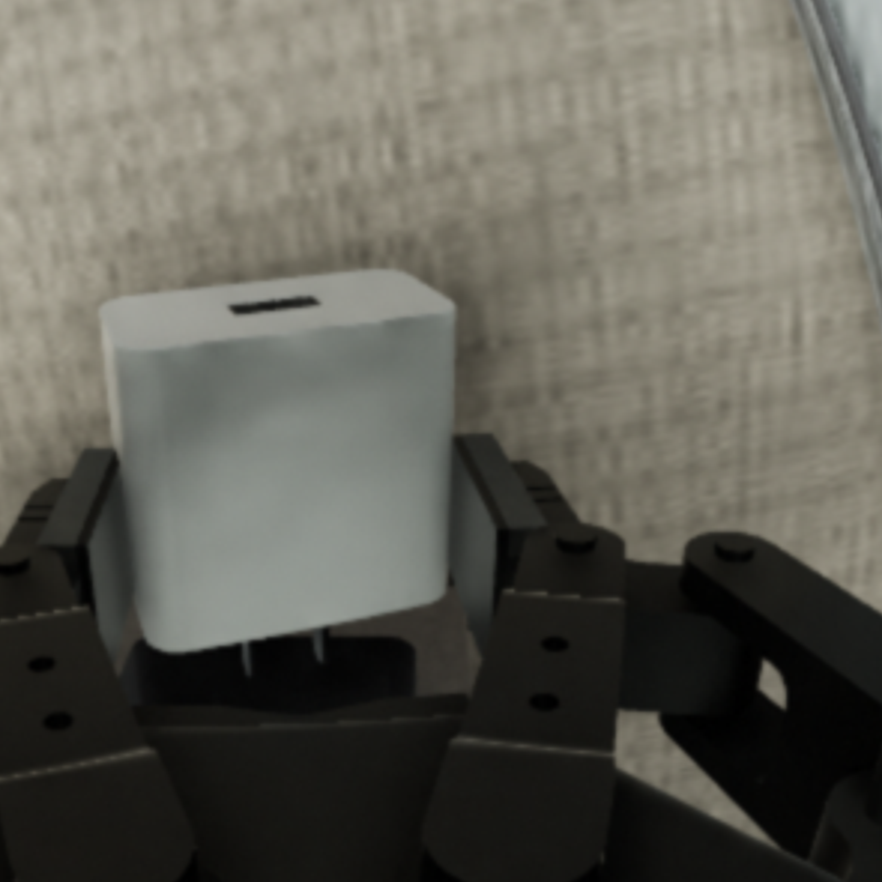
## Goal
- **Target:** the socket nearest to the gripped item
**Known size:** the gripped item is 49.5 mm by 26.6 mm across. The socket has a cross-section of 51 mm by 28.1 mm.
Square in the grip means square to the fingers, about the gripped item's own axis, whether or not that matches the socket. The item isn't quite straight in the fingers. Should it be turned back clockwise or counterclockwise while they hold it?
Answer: It should be turned back clockwise, 15 degrees.

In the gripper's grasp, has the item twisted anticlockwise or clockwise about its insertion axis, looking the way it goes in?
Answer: Anticlockwise

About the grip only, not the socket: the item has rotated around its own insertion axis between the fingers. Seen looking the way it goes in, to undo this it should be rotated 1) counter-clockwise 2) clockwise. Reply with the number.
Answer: 2

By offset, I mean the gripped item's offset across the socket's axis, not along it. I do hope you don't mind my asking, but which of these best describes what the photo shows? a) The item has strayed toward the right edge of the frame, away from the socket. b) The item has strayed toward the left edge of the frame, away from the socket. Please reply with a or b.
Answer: a

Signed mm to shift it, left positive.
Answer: 3.6 mm

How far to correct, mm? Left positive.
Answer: 3.6 mm

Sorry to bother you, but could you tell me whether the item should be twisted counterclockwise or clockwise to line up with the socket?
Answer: Clockwise

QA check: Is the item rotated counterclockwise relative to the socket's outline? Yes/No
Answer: Yes

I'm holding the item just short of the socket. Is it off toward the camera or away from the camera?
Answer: It's off away from the camera.

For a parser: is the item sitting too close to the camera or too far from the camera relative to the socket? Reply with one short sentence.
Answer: It is too far from the camera.

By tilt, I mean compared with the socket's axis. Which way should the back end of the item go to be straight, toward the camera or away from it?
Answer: Away from the camera, by 4°.

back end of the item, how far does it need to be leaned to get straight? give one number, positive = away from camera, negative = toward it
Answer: +4°
